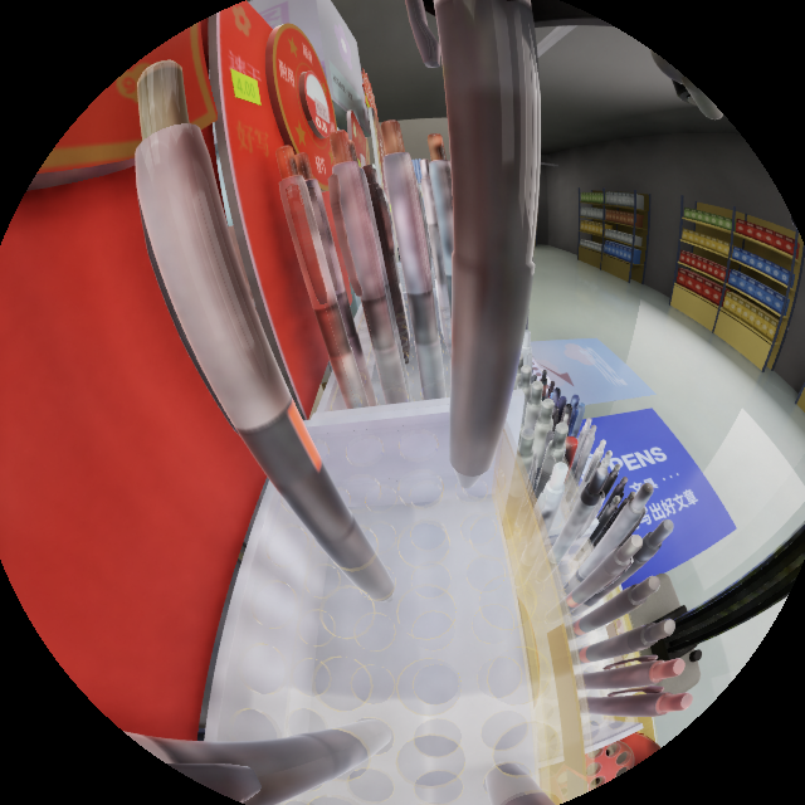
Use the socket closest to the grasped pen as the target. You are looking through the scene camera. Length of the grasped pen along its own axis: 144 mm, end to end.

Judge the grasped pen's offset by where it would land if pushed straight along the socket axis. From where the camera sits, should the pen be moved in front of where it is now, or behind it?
behind
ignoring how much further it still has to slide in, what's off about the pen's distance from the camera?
it's too close
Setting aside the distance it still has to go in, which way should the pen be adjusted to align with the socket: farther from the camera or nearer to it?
Farther
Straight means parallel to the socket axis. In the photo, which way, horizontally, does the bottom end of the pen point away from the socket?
Left
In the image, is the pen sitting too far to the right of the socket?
No
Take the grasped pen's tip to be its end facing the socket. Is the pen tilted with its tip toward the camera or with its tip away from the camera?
It's tilted 10° with its tip away from the camera.
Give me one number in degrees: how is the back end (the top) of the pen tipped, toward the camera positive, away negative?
+10°
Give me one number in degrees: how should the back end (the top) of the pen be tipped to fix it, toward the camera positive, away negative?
-10°
